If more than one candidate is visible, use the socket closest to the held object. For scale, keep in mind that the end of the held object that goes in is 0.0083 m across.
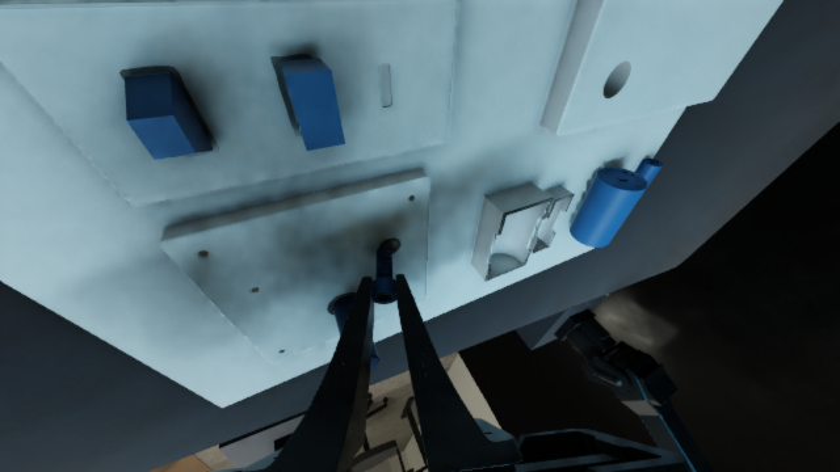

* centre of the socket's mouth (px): (390, 246)
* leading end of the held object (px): (384, 250)
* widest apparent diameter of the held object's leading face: 16 px
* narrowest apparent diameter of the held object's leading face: 9 px
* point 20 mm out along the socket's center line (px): (403, 272)
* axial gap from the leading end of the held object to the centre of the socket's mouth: 3.3 mm
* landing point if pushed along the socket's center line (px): (382, 246)
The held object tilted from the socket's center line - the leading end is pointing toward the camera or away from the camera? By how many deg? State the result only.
toward, 2°
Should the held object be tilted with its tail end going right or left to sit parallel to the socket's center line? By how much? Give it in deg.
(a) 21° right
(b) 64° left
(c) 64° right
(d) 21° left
a
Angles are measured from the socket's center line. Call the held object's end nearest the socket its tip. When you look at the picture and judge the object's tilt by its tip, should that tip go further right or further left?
The tip should go further left.
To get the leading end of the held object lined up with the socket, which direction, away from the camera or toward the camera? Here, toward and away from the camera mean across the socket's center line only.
away
